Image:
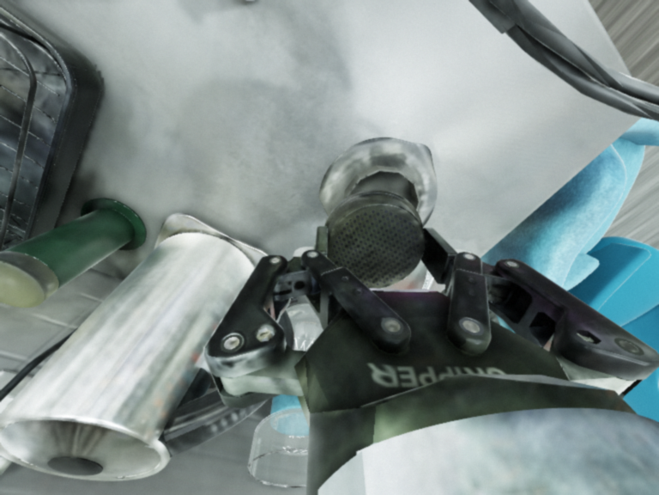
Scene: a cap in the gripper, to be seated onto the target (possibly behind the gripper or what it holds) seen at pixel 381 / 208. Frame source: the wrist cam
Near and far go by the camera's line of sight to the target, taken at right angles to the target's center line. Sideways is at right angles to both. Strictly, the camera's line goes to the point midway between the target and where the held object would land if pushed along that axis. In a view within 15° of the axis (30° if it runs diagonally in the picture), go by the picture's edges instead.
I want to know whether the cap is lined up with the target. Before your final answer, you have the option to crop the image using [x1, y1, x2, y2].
[270, 130, 440, 300]
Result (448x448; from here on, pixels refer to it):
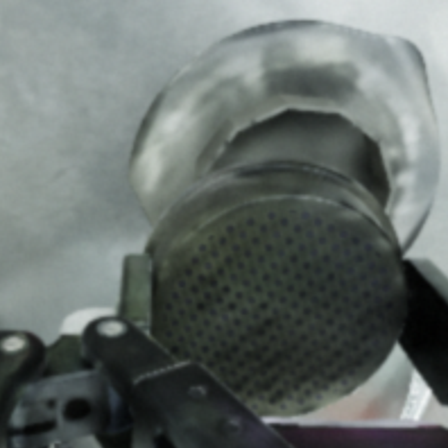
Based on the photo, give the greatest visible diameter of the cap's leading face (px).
265 px
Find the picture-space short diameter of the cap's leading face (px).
229 px
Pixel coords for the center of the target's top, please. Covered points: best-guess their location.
[294, 206]
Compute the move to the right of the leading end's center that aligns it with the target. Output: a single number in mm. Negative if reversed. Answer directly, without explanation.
17.8
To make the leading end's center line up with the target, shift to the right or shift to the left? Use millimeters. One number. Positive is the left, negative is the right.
-17.8
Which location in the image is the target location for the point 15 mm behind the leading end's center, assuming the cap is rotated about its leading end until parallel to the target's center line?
[277, 313]
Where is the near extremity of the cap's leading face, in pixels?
[205, 176]
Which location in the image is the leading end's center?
[266, 286]
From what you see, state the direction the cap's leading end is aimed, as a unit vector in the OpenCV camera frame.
[-0.01, -0.50, 0.87]
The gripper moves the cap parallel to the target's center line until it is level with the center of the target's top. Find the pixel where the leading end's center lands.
[250, 246]
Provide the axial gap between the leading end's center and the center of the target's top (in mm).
27.3 mm
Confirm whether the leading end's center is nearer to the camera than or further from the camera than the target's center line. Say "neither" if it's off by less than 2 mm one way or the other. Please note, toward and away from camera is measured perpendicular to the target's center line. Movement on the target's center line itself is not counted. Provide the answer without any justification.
Further
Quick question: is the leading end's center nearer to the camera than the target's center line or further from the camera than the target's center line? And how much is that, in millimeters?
Further, 5.1 mm
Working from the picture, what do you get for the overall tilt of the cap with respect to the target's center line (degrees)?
2°
